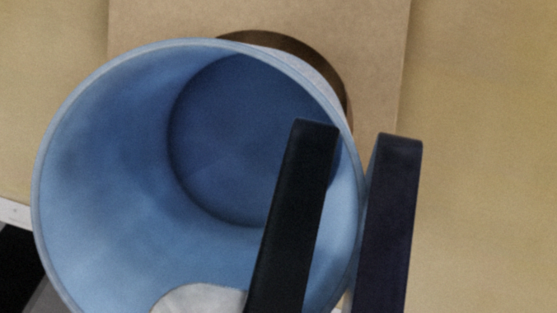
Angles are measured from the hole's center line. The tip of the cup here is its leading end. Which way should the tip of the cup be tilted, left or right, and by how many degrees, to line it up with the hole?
Left, 6.8 degrees
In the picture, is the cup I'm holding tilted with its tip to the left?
No
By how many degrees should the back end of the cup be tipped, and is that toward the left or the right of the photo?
6.8°, toward the right.
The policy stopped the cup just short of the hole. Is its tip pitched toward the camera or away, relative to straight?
Its tip is pitched away from the camera.
